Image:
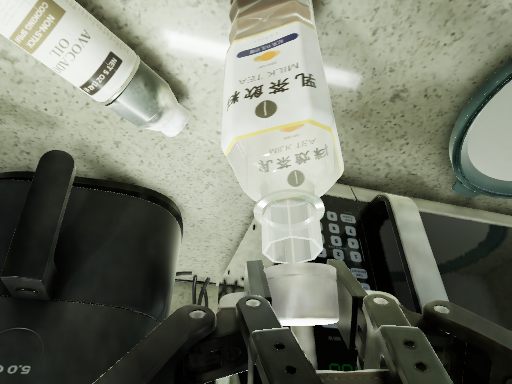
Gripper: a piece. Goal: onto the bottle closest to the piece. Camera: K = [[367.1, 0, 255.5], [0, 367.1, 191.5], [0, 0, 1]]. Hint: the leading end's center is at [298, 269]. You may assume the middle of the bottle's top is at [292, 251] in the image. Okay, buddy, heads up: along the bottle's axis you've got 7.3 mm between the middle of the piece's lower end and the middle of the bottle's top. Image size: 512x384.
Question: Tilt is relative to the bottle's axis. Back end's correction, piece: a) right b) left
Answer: a

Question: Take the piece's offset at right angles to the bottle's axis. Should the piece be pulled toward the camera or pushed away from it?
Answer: pulled

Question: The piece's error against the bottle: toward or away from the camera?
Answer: Away

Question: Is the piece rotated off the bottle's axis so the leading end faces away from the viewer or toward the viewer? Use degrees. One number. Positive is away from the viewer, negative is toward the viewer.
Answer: -15.3

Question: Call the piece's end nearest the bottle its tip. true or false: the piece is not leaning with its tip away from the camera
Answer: true
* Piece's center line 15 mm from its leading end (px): [300, 305]
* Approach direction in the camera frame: [-0.01, -0.79, 0.61]
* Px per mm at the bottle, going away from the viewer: 1.1
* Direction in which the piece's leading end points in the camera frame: [-0.01, -0.93, 0.38]
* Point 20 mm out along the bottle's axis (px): [296, 295]
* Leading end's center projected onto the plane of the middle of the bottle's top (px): [297, 254]
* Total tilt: 15.4°
